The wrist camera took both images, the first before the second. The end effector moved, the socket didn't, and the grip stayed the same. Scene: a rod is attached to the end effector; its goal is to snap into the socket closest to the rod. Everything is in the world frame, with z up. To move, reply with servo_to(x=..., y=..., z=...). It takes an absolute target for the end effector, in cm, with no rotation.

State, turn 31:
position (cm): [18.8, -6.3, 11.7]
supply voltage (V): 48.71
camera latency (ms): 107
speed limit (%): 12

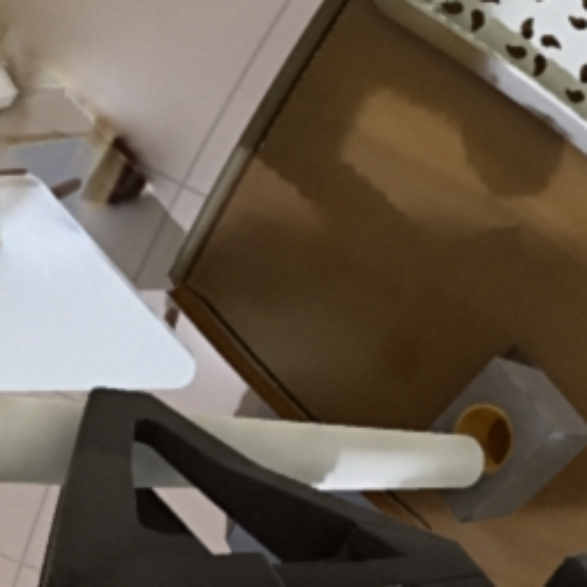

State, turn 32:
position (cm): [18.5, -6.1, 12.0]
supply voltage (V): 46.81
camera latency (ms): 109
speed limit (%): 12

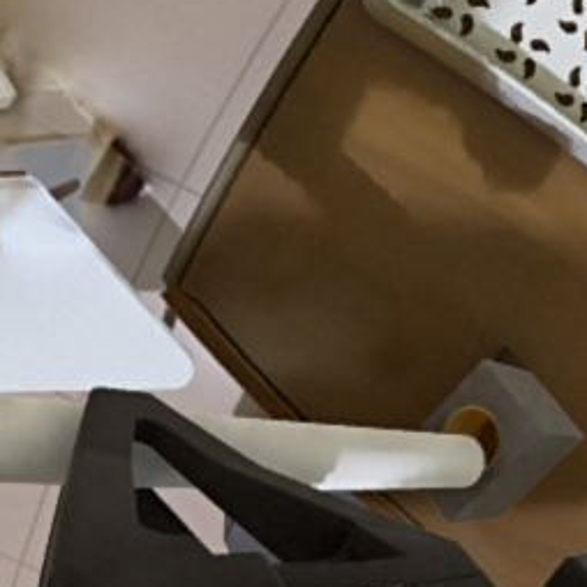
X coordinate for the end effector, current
18.5 cm
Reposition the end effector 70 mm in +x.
servo_to(x=25.5, y=-6.1, z=12.0)
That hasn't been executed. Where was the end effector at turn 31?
[18.8, -6.3, 11.7]
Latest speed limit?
12%
